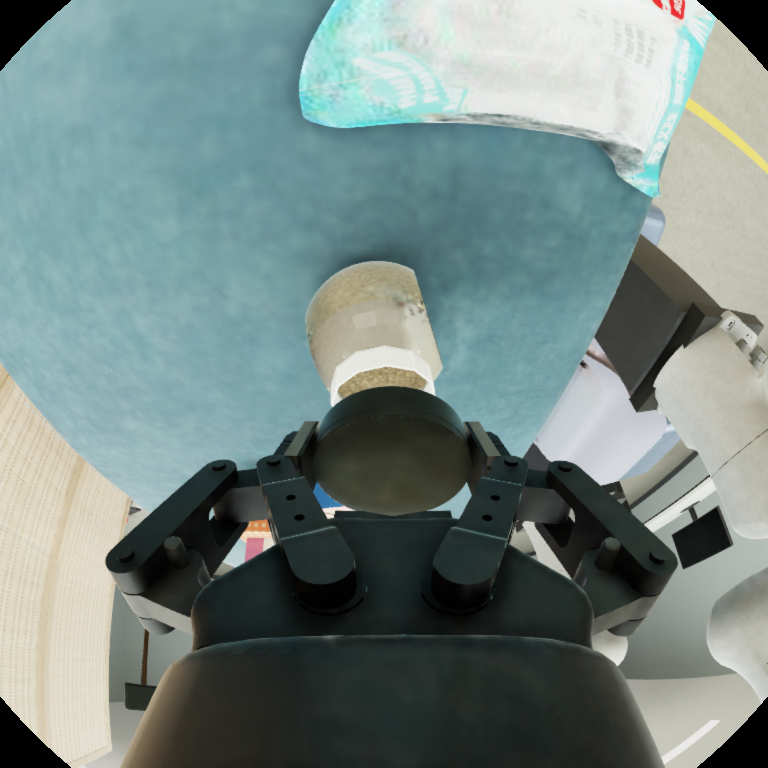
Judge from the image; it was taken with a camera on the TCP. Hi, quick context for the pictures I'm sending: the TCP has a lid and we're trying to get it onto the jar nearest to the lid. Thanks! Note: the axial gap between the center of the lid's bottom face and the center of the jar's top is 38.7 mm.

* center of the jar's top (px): (384, 402)
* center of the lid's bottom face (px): (391, 445)
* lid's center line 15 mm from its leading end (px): (391, 471)
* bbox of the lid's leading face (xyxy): [318, 385, 465, 489]
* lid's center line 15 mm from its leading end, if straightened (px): (395, 475)
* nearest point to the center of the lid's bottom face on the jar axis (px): (391, 464)
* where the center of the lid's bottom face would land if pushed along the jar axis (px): (384, 380)

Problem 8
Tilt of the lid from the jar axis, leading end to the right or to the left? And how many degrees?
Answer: right, 5°

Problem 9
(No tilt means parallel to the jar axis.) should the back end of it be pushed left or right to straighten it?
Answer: right

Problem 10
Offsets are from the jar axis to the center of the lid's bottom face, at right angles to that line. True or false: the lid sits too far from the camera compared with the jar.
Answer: False

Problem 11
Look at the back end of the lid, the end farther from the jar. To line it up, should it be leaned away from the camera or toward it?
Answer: Away

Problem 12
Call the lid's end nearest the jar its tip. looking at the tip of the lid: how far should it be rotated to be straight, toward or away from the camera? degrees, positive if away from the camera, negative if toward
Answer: -13°
